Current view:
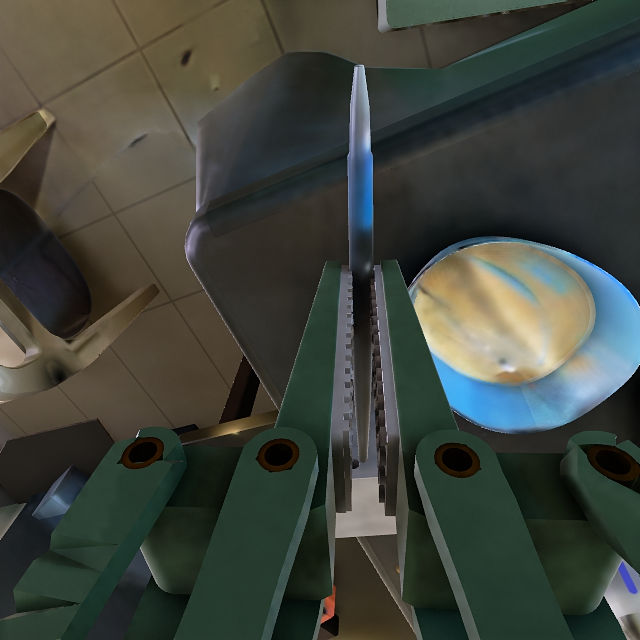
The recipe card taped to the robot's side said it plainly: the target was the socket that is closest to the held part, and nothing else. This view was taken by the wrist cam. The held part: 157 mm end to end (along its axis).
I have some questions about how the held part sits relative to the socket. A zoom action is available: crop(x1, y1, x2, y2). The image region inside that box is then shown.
crop(310, 420, 410, 520)
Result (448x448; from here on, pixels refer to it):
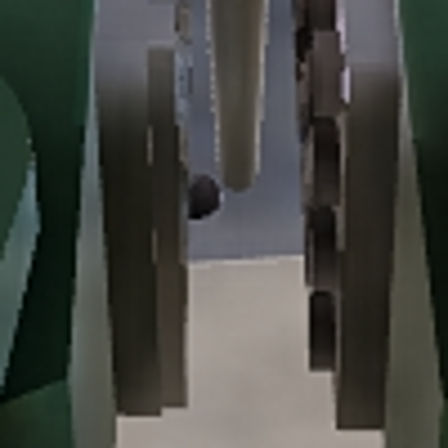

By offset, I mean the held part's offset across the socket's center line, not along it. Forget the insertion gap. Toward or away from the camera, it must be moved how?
Away from the camera

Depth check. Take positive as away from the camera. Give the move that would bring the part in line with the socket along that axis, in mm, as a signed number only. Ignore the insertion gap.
+2

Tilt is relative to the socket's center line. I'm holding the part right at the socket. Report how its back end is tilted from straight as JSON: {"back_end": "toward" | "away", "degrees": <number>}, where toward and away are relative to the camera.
{"back_end": "toward", "degrees": 10}

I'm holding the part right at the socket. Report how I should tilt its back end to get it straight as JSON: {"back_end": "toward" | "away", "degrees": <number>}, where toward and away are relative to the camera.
{"back_end": "away", "degrees": 10}
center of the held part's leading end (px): [238, 177]
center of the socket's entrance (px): [193, 195]
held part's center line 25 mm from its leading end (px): [236, 35]
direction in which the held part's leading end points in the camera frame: [0.07, 0.74, 0.67]

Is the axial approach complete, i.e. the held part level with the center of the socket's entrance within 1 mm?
no
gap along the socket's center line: 6 mm
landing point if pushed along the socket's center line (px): [237, 215]
